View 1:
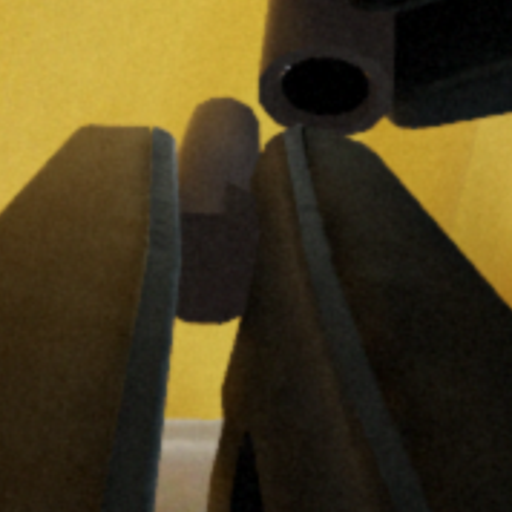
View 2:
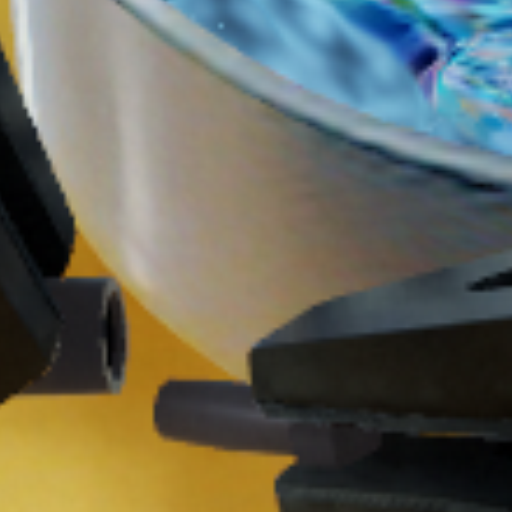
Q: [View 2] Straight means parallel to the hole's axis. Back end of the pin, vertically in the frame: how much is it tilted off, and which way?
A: 6.0°, down

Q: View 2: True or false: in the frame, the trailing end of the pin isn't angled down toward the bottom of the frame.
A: False

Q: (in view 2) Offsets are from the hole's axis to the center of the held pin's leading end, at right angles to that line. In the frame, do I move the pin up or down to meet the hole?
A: up

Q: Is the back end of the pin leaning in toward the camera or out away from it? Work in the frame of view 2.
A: toward

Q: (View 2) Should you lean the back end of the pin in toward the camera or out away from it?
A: away

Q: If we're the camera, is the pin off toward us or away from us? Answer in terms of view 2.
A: away from us

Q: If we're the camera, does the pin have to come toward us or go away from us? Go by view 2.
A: toward us
